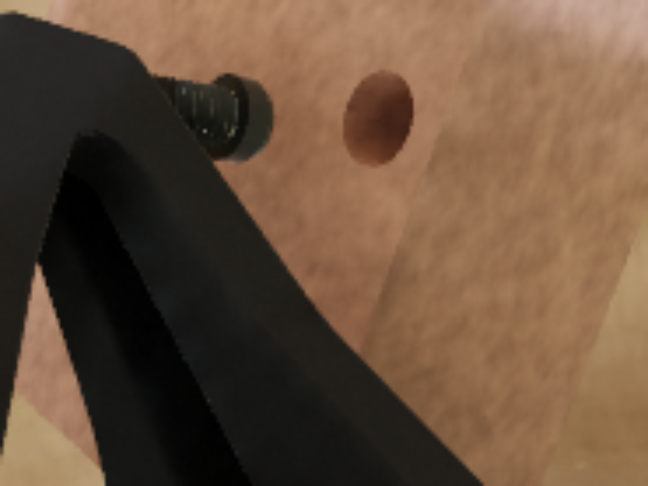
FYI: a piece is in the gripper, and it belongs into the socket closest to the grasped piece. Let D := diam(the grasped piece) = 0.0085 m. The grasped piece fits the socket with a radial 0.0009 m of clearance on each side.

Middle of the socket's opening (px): (377, 118)
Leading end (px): (255, 122)
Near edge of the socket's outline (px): (411, 127)
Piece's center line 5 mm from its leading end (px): (214, 115)
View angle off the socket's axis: 47.1°
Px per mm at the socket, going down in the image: 9.5
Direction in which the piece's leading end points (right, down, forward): [0.83, 0.16, 0.53]
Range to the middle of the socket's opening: 18.4 cm
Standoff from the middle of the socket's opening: 16.9 mm
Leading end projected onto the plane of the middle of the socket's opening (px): (377, 154)
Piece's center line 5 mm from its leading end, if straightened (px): (216, 112)
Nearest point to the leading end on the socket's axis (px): (256, 85)

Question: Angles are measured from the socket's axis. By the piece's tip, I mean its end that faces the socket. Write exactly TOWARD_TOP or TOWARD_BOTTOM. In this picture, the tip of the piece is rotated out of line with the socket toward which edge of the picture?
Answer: TOWARD_TOP

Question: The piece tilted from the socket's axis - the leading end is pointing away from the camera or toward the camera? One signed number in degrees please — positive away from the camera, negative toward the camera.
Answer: -3.0

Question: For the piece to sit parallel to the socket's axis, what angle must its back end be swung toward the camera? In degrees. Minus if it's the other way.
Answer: 3.0

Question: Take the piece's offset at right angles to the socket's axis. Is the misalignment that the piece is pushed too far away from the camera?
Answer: No
